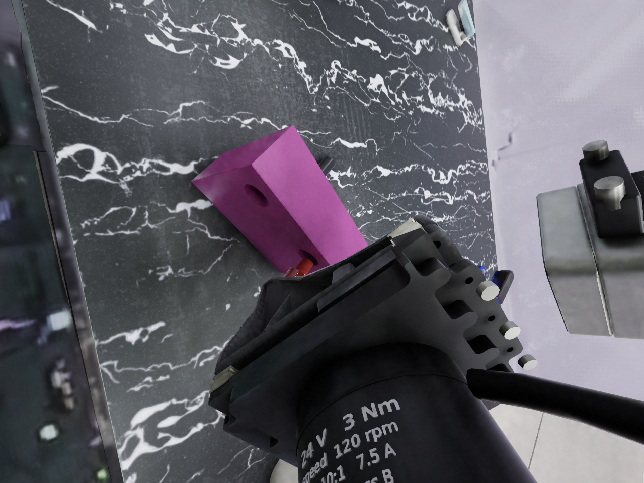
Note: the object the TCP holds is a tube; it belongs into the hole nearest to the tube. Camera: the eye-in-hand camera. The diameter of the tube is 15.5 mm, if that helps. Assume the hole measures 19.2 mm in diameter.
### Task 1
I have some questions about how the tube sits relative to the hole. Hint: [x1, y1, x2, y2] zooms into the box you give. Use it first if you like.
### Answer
[270, 200, 370, 300]
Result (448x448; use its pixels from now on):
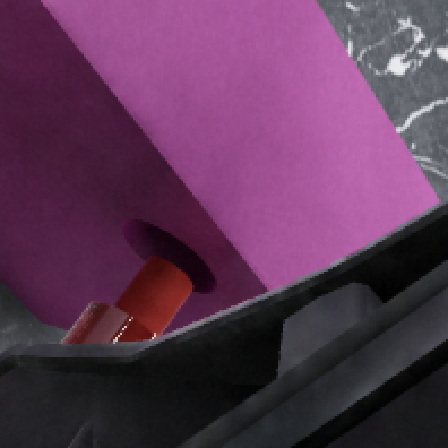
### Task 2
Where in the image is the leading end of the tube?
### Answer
(170, 273)
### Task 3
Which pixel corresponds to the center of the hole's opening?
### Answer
(168, 257)
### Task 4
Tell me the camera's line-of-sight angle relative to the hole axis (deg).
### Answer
70
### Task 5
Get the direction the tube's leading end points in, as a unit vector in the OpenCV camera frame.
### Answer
[0.53, -0.73, 0.43]
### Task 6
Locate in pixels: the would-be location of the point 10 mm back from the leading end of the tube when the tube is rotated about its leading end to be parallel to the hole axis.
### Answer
(135, 321)
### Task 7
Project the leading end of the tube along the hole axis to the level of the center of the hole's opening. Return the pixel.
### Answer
(182, 258)
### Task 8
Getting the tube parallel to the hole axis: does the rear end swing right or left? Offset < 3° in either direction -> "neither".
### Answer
neither
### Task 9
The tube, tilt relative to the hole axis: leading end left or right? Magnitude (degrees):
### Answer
0°
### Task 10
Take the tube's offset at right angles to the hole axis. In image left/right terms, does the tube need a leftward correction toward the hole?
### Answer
Yes
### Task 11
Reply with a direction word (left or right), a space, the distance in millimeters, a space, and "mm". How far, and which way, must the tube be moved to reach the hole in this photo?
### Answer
left 1.9 mm
